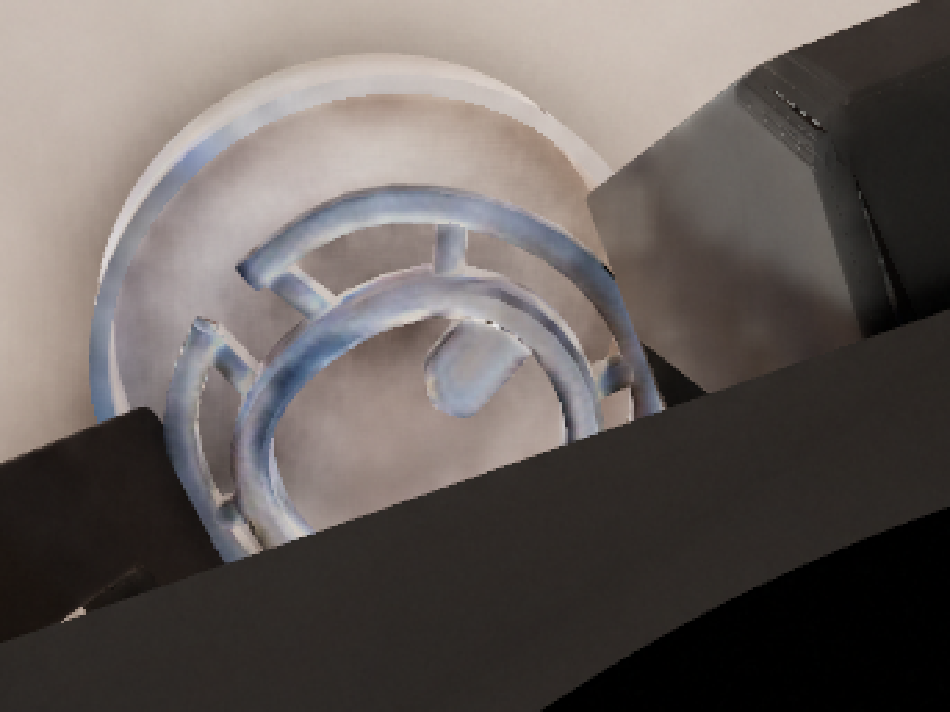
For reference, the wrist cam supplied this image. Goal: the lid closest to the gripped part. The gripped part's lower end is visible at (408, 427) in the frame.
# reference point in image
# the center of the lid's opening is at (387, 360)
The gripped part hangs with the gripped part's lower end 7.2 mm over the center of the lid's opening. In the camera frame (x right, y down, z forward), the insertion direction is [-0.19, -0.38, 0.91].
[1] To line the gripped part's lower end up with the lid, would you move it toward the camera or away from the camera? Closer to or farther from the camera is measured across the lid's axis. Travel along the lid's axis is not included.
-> toward

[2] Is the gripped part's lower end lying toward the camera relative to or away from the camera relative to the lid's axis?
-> away

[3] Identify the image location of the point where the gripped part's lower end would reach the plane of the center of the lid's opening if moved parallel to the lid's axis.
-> (392, 387)

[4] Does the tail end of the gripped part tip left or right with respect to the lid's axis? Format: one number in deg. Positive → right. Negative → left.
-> -10

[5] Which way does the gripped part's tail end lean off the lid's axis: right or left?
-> left

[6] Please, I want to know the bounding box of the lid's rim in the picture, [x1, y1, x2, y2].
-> [109, 94, 645, 591]

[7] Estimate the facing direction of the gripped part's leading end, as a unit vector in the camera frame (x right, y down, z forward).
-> [-0.01, -0.39, 0.92]
